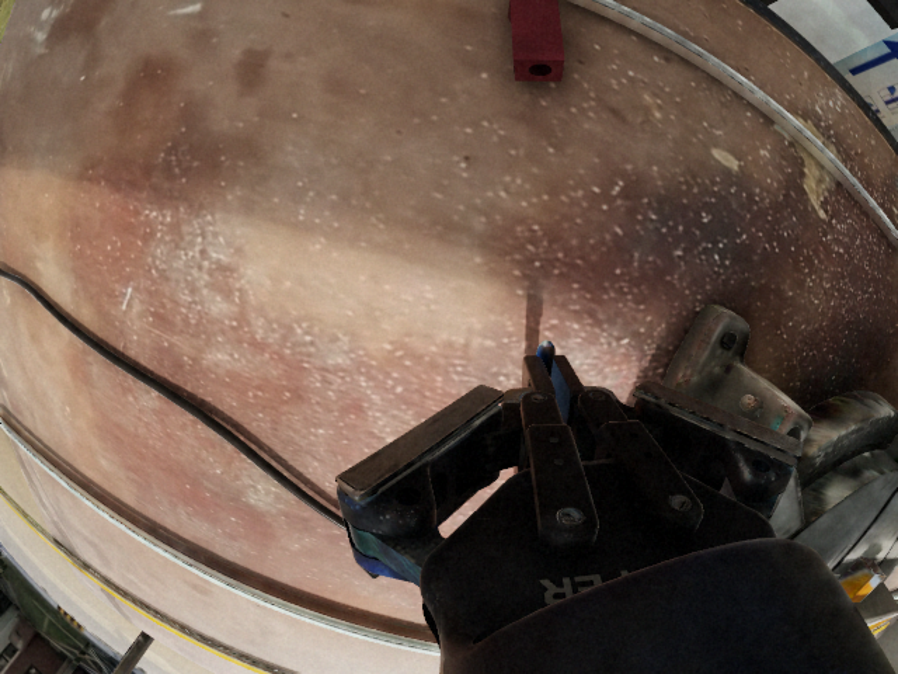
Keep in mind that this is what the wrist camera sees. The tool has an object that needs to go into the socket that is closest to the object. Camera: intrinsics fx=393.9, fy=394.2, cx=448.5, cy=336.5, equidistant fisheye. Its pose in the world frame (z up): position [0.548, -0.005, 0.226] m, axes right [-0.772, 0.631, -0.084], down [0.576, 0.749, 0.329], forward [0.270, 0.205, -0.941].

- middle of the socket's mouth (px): (540, 70)
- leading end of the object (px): (547, 343)
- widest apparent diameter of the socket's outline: 23 px
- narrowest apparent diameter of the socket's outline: 12 px
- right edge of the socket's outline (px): (551, 70)
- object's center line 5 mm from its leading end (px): (545, 353)
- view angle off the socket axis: 56°
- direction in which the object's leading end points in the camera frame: [-0.03, -0.83, -0.56]
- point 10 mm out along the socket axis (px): (541, 87)
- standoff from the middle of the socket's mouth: 125 mm
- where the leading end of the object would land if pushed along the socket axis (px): (544, 69)
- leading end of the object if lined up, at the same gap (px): (542, 343)
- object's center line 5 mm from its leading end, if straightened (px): (546, 355)

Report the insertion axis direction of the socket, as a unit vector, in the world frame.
[-0.62, -0.75, -0.24]

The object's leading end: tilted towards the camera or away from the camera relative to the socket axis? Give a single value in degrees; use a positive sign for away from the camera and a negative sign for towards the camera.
-28

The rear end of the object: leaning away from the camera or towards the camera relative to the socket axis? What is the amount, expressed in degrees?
away, 28°

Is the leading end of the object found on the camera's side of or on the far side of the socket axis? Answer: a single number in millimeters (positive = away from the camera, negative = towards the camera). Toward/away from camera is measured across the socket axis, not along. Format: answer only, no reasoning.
0

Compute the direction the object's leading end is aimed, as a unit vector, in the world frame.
[-0.61, -0.75, 0.25]

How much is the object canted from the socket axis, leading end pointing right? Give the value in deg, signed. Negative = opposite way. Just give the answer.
4
